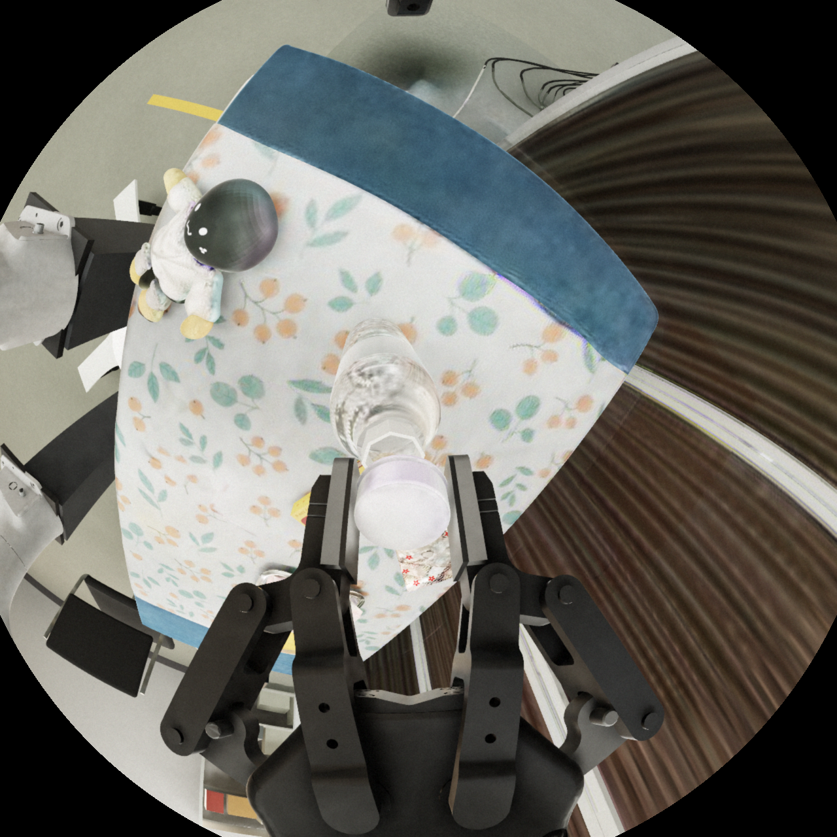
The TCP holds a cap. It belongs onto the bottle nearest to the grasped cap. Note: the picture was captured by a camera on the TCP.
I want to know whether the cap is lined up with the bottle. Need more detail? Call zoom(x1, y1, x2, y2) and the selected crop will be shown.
zoom(330, 400, 490, 560)
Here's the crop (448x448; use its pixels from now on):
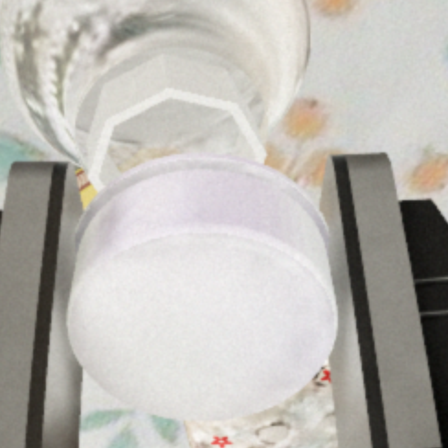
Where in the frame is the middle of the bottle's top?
[177, 167]
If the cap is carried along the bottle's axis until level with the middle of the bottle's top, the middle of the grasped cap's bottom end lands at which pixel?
[183, 158]
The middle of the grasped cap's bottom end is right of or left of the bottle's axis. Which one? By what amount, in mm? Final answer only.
Right, 1 mm
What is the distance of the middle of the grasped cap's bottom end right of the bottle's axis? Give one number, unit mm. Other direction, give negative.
+1
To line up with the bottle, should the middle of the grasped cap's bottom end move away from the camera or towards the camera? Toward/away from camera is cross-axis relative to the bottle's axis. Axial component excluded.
Away
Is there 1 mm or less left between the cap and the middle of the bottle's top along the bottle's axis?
No
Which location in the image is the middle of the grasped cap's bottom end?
[202, 260]
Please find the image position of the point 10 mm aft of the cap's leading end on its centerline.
[202, 315]
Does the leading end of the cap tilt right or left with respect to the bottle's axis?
Right
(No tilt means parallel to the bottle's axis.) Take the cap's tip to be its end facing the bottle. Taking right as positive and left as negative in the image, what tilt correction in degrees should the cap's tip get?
-6°
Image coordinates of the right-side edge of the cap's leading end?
[331, 244]
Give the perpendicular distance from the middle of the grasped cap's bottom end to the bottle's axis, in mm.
2 mm
